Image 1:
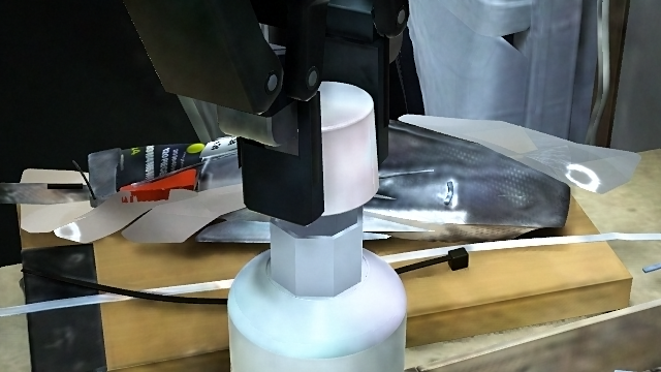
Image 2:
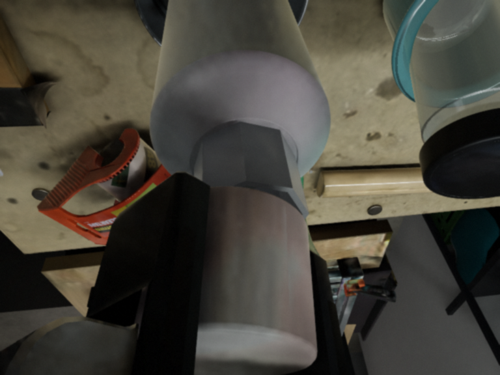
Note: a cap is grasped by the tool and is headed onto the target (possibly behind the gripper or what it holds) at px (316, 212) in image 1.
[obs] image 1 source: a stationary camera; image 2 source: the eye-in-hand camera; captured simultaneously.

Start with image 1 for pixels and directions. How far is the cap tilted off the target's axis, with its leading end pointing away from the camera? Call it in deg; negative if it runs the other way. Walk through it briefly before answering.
If it were straight, the cap would be seen about 56° from end-on
It's seen about 63° from end-on
Its rear end leans 63 - 56 = 7° farther from the camera, so its leading end points closer to the camera
Answer: -7
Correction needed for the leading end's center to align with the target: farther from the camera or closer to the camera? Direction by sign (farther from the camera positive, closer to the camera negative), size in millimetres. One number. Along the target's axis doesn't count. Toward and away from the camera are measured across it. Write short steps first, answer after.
Image 1: leading end at (320,188), target at (316,212)
Image 2: leading end at (232,232), target at (251,220)
Let g be the gap along the axis, d the offset away from image 1's camera, and s the offset to the right in image 1
s ≈ 1.0 mm
In image 1 it looks 6.4 mm out along the axis: 0.82 g + 0.57 d = 6.4
In image 2 it looks -4.3 mm across the axis (right is positive): -0.95 d + 0.33 s = -4.3
Solving: g = 4.4 mm, d = 4.9 mm
Answer: -4.9
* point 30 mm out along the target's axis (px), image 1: (316,117)
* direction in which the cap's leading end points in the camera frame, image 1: [0.08, 0.89, 0.46]
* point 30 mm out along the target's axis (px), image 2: (266,358)
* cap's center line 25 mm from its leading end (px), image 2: (223,355)
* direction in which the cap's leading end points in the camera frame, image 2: [0.04, -0.78, 0.63]
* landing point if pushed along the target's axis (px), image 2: (231,215)
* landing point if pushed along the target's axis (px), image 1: (320,202)
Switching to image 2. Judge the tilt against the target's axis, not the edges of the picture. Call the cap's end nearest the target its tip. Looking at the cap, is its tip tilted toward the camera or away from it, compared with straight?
toward
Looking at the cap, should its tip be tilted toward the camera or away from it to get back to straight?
away
